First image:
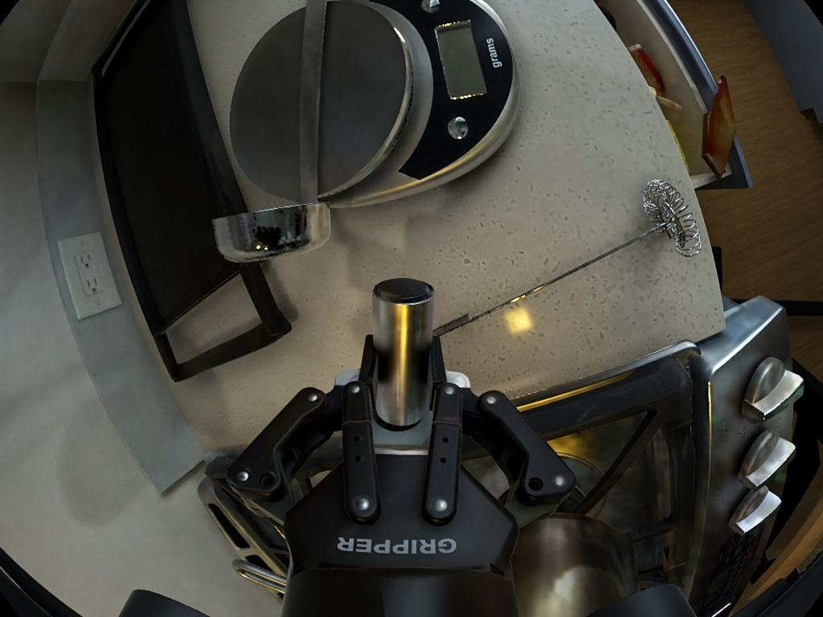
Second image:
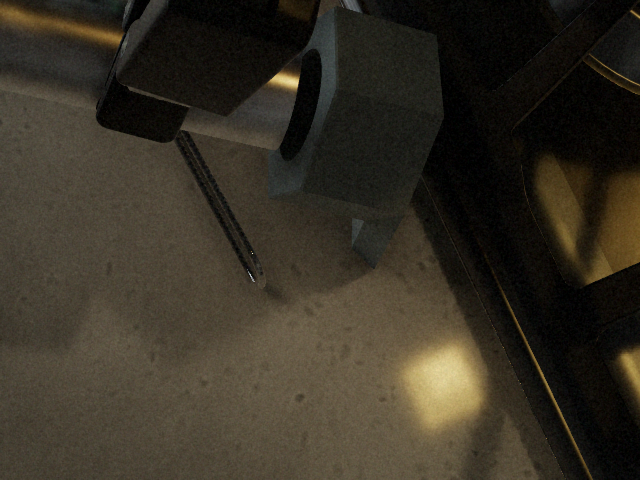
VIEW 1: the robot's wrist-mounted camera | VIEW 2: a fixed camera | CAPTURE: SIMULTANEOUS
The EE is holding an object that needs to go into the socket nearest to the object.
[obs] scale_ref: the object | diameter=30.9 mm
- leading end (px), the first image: [401, 407]
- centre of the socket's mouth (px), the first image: [398, 411]
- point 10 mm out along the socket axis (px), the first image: [397, 400]
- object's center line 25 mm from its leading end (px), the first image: [401, 376]
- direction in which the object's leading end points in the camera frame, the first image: [-0.03, 0.88, 0.47]
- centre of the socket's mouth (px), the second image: [299, 105]
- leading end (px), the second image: [287, 95]
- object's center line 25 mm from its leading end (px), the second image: [198, 75]
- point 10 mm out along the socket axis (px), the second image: [265, 96]
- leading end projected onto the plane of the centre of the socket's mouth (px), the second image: [299, 99]
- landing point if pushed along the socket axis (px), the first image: [401, 411]
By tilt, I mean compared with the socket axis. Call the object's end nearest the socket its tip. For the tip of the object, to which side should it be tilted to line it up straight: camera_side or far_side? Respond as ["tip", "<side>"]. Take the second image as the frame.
["tip", "far_side"]
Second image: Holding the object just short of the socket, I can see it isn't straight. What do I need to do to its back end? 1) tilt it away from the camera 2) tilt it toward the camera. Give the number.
2
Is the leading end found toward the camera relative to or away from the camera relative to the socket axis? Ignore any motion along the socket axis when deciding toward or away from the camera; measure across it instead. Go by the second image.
away
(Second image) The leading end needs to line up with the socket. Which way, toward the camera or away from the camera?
toward
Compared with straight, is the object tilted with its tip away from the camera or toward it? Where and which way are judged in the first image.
It's tilted with its tip toward the camera.
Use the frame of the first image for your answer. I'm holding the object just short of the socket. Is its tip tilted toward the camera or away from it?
Toward the camera.
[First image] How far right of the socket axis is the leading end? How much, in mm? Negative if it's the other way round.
2.1
